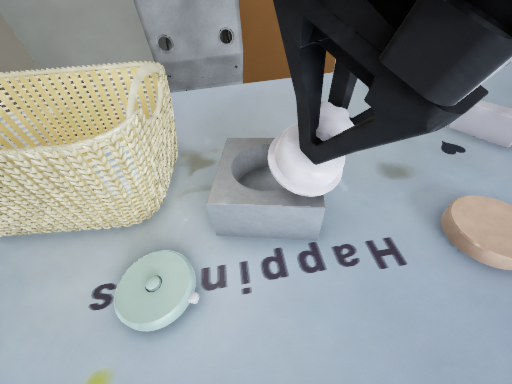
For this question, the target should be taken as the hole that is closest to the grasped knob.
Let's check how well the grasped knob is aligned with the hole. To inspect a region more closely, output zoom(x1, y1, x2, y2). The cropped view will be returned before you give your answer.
zoom(150, 60, 420, 330)
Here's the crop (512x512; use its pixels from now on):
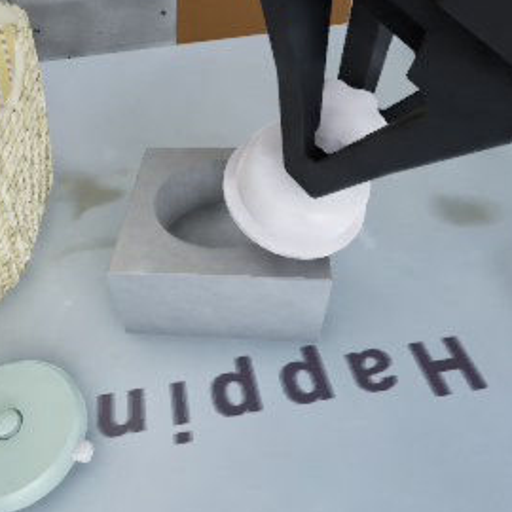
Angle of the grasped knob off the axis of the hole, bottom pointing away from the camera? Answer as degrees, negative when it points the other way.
16
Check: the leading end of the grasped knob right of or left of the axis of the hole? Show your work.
Bottom at (292, 194), hole at (221, 199)
Gap along the axis ≈ 15.0 mm
Pushed straight in, it lands at (289, 224)
Its miss has a component of 68.4 px right
Scale that way ≈ 2.49 px/mm
Offset = 68.4 / 2.49 = 27.5 mm
=> right
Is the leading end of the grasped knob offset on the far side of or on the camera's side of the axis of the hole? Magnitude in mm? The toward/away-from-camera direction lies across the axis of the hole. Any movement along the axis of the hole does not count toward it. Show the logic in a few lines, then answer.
Bottom at (292, 194), hole at (221, 199)
Gap along the axis ≈ 15.0 mm
Pushed straight in, it lands at (289, 224)
Its miss has a component of 23.4 px towards the camera
Scale that way ≈ 1.64 px/mm
Offset = 23.4 / 1.64 = 14.3 mm
=> 14.3 mm to the camera's side
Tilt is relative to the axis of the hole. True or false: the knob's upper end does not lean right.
false
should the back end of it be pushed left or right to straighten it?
left
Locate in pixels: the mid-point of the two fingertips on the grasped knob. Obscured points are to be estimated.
(323, 162)
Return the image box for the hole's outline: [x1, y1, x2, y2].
[153, 159, 291, 248]
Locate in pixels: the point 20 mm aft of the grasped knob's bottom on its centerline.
(314, 160)
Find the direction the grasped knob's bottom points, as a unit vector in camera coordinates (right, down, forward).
[-0.16, 0.44, 0.89]
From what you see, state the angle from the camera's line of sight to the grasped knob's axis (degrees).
39
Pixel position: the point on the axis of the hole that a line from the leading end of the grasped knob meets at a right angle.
(220, 169)
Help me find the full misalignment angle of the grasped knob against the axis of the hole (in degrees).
21
